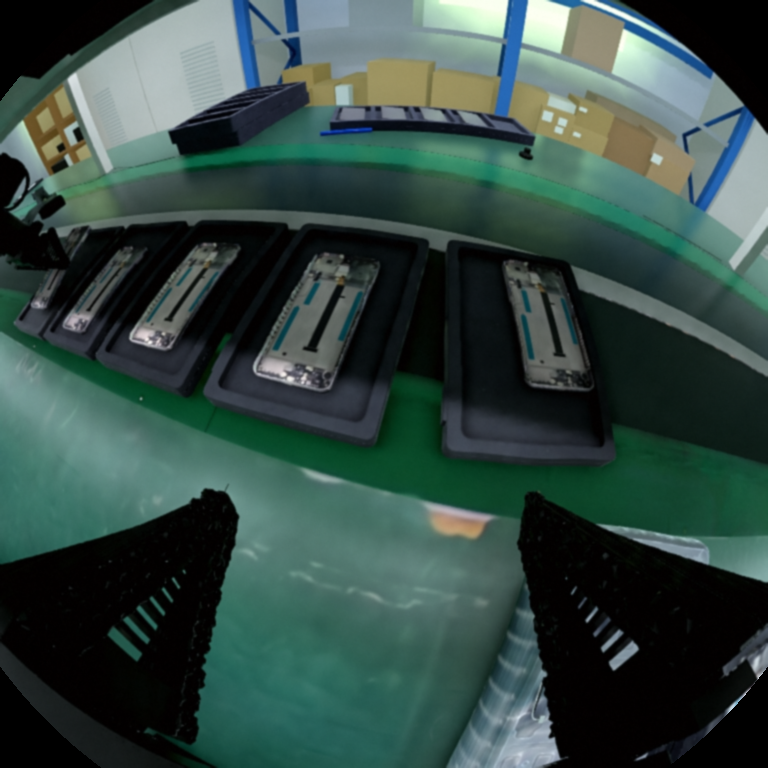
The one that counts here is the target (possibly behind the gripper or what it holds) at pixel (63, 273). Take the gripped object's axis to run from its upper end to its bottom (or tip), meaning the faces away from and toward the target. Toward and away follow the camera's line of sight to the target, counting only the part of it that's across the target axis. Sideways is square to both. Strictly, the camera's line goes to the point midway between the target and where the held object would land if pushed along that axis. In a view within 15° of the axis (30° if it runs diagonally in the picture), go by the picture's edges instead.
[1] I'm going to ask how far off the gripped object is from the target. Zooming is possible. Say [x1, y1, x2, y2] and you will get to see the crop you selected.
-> [0, 200, 220, 420]
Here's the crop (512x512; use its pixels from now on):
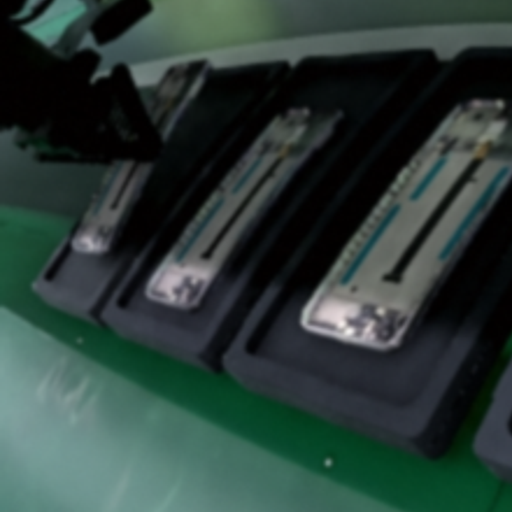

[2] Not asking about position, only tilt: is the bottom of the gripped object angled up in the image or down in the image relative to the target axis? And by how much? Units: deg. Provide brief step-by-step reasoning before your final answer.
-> Bottom at (141, 156)
10 mm back along its center line: (133, 149)
If it were straight, that would be at (134, 147)
The difference has a component of 2.5 px down in the image
At about 1.3 px/mm, that's 2.5 / 1.3 = 1.9 mm
Its upper end leans asin(1.9 / 10) = 11° that way, so its bottom points up in the image
Answer: up, 11°

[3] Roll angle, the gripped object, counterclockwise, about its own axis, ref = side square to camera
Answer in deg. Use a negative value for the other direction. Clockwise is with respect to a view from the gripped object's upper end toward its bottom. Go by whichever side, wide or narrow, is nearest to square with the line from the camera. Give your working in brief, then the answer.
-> Across its bottom, its midline runs from (91, 255) to (195, 67)
Square to the camera, that would run from (84, 250) to (205, 67)
So it's rolled about 14° counterclockwise
Answer: 14

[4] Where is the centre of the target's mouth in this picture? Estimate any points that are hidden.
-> (148, 171)

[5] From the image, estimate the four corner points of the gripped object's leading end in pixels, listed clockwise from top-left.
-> (175, 70), (217, 63), (109, 258), (76, 251)

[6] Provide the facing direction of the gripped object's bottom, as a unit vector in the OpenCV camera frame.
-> [0.03, 0.29, 0.96]

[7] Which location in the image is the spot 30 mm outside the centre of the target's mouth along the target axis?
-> (129, 145)

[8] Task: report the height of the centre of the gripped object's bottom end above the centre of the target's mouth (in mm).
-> 21.9 mm

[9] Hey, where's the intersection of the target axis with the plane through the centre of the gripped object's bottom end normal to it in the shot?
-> (134, 152)

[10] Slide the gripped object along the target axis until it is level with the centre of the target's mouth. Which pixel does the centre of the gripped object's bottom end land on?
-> (156, 175)
